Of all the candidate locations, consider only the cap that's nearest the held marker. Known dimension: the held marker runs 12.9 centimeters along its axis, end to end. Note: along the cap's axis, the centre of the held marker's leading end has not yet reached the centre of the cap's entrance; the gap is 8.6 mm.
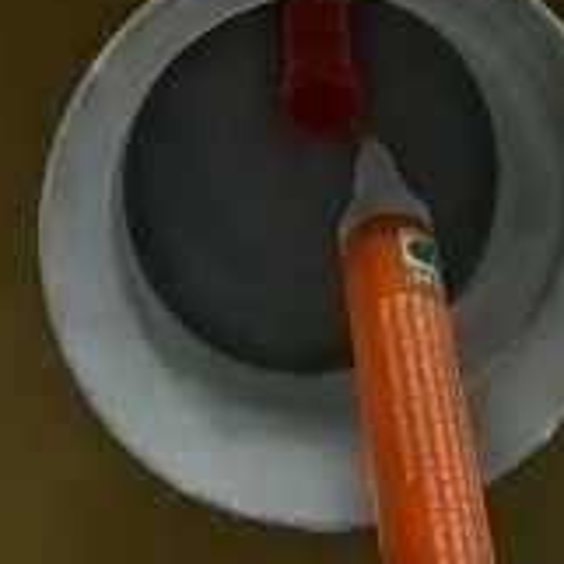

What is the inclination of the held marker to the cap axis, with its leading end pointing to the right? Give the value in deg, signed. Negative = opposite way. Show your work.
Leading end at [370, 139]
50 mm back along its center line: [400, 328]
If it were straight, that would be at [392, 357]
The difference has a component of 9.9 px to the right
At about 5.88 px/mm, that's 9.9 / 5.88 = 1.7 mm
Its rear end leans asin(1.7 / 50) = 2° that way, so its leading end points to the left
So: -2

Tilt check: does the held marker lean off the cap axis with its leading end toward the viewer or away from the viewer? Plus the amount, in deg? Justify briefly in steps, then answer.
If it were straight, the held marker would be seen about 46° from end-on
It's seen about 38° from end-on
Its rear end leans 46 - 38 = 8° toward the viewer, so its leading end points away from the viewer
So: 8° away

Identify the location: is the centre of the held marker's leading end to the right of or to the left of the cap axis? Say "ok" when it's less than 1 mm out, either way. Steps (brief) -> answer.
Leading end at [370, 139], cap at [322, 107]
Gap along the axis ≈ 8.6 mm
Pushed straight in, it lands at [367, 106]
Its miss has a component of 44.7 px to the right
Scale that way ≈ 5.17 px/mm
Offset = 44.7 / 5.17 = 8.6 mm
So: Right
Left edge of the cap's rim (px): [289, 111]
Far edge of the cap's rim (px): [325, 131]
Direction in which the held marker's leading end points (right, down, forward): [-0.03, -0.83, 0.55]
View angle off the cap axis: 45°
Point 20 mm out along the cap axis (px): [328, 186]
